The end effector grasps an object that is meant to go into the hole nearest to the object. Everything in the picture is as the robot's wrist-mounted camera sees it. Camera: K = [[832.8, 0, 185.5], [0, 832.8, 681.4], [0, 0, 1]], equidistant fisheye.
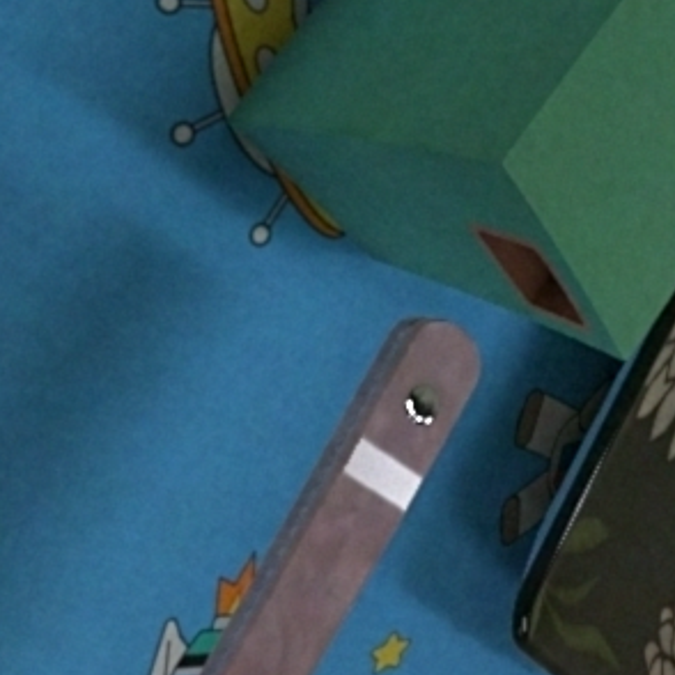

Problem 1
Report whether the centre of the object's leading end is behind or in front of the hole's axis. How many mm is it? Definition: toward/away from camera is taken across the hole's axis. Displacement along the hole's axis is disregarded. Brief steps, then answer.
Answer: Leading end at (450, 326), hole at (532, 278)
Gap along the axis ≈ 12.3 mm
Pushed straight in, it lands at (498, 259)
Its miss has a component of 4.2 px away from the viewer
Scale that way ≈ 2.34 px/mm
Offset = 4.2 / 2.34 = 1.8 mm
Final answer: behind, 1.8 mm

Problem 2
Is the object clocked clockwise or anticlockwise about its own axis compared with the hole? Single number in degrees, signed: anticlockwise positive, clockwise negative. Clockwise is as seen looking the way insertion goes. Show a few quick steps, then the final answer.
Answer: Across its leading end, its midline runs from (427, 308) to (471, 344)
Matched to the hole, that would run from (433, 309) to (466, 342)
So it's rolled about 13° anticlockwise
Final answer: +13

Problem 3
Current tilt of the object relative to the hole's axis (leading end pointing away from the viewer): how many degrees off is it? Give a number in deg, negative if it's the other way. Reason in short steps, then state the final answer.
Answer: If it were straight, the object would be seen about 76° from end-on
It's seen about 74° from end-on
Its tail end leans 76 - 74 = 2° toward the viewer, so its leading end points away from the viewer
Final answer: +2

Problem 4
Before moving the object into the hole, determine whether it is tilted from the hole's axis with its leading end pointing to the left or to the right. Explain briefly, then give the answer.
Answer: Leading end at (450, 326)
30 mm back along its center line: (345, 516)
If it were straight, that would be at (323, 502)
The difference has a component of 26.2 px to the right
At about 7.47 px/mm, that's 26.2 / 7.47 = 3.5 mm
Its tail end leans asin(3.5 / 30) = 7° that way, so its leading end points to the left
Final answer: left

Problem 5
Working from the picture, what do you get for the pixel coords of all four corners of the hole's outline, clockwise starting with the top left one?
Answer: (474, 229), (537, 249), (587, 327), (528, 303)

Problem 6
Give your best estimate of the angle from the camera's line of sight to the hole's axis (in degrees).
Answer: 70°

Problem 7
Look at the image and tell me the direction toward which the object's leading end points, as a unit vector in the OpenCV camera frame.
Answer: [0.47, -0.85, -0.25]

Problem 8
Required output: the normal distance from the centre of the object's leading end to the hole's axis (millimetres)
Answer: 5.6 mm
